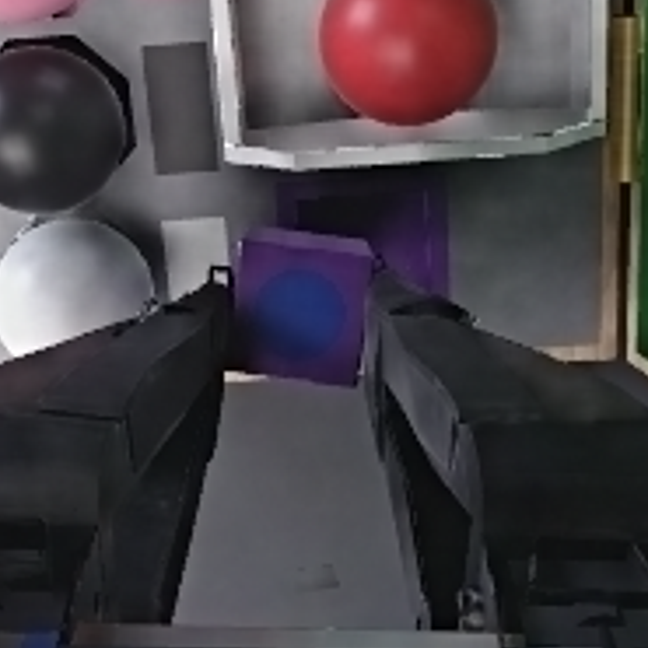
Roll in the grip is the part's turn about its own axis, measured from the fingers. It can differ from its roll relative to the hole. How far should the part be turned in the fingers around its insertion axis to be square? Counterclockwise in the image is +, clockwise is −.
7°
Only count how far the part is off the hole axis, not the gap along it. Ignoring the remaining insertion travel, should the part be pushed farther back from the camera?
No.
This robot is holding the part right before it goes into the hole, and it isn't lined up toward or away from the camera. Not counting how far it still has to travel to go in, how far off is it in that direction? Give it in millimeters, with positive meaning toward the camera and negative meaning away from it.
-2.5 mm
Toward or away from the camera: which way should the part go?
Toward the camera
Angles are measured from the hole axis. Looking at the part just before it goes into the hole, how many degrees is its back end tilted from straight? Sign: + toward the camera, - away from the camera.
+10°
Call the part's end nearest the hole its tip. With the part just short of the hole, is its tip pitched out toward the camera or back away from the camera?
Back away from the camera
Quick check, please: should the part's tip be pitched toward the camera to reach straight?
Yes
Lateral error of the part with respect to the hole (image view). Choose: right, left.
Left
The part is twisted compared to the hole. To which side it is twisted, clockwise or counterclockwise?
Clockwise
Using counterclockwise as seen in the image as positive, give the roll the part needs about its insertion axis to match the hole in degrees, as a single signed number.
11
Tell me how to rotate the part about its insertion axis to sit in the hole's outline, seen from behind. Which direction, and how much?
Counterclockwise, 11 degrees
